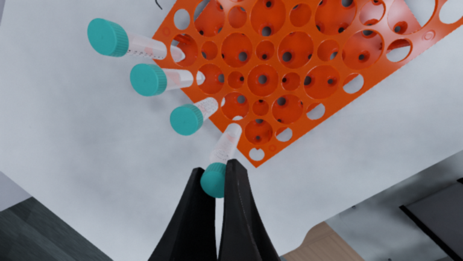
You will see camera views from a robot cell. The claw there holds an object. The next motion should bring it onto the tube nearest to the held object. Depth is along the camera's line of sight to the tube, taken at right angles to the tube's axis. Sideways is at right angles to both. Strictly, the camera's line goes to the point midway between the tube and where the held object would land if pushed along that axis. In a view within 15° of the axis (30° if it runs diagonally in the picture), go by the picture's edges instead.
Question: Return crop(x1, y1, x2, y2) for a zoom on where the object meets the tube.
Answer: crop(170, 110, 270, 210)
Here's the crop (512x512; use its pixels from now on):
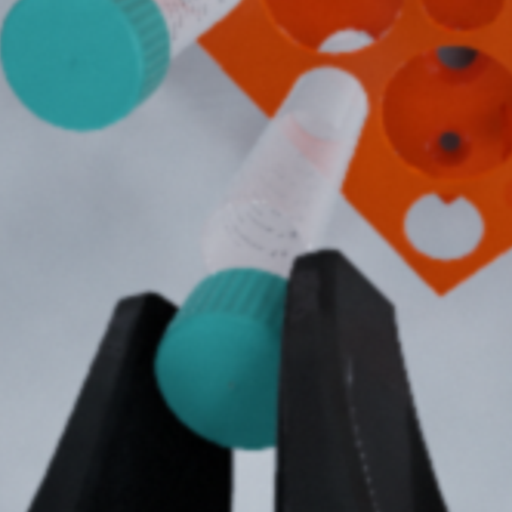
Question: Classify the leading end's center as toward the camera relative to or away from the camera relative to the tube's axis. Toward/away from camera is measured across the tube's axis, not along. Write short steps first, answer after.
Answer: Leading end at [257, 334], tube at [255, 251]
Gap along the axis ≈ 7.6 mm
Pushed straight on, it lands at [270, 303]
Its miss has a component of 41.4 px away from the camera
Scale that way ≈ 5.96 px/mm
Offset = 41.4 / 5.96 = 6.9 mm
Answer: Away
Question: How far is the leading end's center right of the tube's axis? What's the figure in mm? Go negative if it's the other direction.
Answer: 5.1
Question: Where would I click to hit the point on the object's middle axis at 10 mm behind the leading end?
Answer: [232, 383]
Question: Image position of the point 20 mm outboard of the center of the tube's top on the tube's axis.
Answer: [213, 332]
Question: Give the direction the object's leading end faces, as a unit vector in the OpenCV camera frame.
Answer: [0.25, -0.37, 0.90]
